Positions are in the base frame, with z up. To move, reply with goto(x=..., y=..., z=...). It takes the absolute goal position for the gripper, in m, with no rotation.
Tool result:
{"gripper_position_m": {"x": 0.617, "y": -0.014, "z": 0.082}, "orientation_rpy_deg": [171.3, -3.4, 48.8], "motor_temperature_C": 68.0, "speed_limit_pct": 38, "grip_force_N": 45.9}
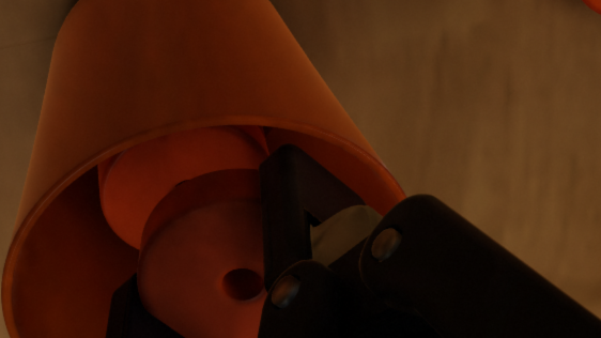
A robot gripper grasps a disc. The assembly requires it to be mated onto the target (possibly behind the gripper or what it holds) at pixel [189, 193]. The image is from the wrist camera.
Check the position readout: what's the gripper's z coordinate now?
0.082 m
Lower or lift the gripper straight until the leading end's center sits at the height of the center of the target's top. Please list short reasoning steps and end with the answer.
Now at {"x": 0.617, "y": -0.014, "z": 0.082}
Move by {"x": 0.000, "y": 0.000, "z": -0.030}
x: 0.617 + 0.000 = 0.617
y: -0.014 + 0.000 = -0.014
z: 0.082 - 0.030 = 0.052
Final answer: goto(x=0.617, y=-0.014, z=0.052)
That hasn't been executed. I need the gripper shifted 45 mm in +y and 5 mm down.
goto(x=0.617, y=0.031, z=0.077)
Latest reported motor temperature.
68.0 C
